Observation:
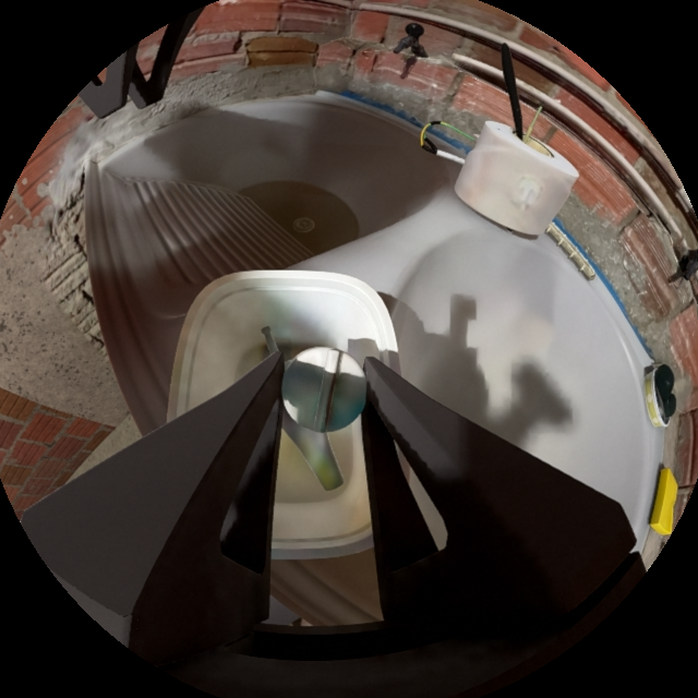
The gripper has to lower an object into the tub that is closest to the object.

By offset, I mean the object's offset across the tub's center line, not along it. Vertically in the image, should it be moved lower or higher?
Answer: Lower

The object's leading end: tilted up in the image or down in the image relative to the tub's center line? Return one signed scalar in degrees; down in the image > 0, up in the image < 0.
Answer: -19

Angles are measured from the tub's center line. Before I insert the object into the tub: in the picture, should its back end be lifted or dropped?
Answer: Lifted

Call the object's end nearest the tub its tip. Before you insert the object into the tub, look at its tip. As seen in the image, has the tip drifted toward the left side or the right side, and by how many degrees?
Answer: The left side, 3 degrees

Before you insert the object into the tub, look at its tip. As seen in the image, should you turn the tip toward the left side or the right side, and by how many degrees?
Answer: The right side, 3 degrees

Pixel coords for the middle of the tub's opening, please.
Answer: (282, 400)

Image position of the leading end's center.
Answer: (321, 387)

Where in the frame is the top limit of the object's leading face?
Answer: (325, 347)

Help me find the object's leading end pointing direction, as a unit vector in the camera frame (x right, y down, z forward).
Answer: [-0.21, 0.06, 0.97]

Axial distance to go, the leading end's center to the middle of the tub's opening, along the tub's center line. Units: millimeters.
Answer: Can't tell exactly from nearly end-on: about 0 to 8 mm. A side view would settle it.

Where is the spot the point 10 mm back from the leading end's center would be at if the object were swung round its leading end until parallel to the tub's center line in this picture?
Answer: (324, 379)

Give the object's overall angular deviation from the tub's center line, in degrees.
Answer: 19°
